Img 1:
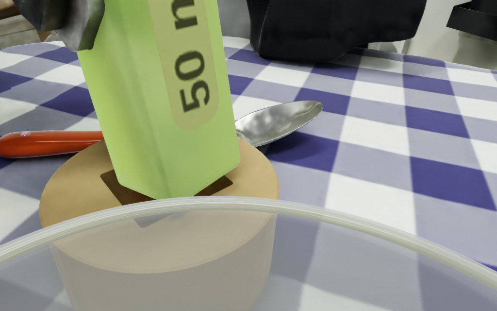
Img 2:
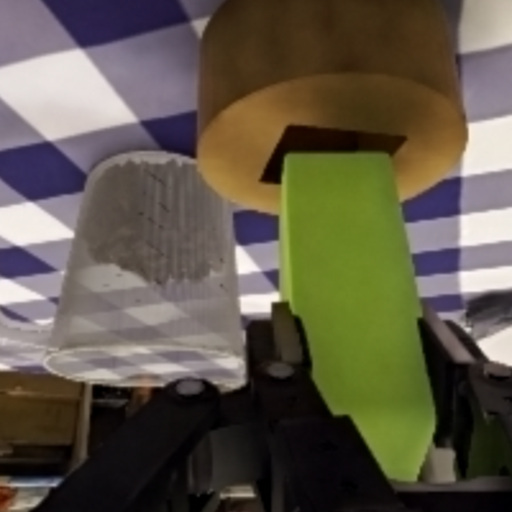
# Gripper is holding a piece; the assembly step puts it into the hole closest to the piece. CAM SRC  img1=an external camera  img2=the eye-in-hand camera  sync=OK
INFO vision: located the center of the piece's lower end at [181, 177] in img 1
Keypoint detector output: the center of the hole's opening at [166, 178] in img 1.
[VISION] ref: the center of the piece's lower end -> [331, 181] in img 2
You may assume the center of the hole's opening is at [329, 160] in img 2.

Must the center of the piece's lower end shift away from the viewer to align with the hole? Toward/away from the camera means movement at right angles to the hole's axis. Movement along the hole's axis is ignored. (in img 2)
No

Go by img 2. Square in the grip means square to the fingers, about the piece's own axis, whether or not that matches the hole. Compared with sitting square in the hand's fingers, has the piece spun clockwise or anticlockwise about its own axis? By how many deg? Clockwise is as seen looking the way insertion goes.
Anticlockwise, 1 degree

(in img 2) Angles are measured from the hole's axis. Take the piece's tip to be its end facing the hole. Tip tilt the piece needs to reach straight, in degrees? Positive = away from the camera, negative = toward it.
-11°

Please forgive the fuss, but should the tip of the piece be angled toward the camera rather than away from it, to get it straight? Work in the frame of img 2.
Yes

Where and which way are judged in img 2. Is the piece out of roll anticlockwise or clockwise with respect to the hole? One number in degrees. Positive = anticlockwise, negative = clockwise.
11
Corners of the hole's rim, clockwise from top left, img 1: [96, 175], [183, 143], [236, 182], [141, 229]
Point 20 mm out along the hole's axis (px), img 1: [161, 131]
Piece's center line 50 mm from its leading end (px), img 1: [148, 29]
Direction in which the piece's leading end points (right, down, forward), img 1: [0.11, 0.89, 0.44]
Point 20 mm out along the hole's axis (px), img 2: [333, 218]
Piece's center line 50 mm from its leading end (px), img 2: [347, 319]
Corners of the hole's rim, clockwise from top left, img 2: [285, 122], [409, 136], [364, 192], [258, 182]
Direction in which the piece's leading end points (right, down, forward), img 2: [0.00, -0.82, 0.58]
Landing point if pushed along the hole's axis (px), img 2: [330, 172]
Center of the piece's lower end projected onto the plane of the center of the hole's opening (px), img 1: [182, 184]
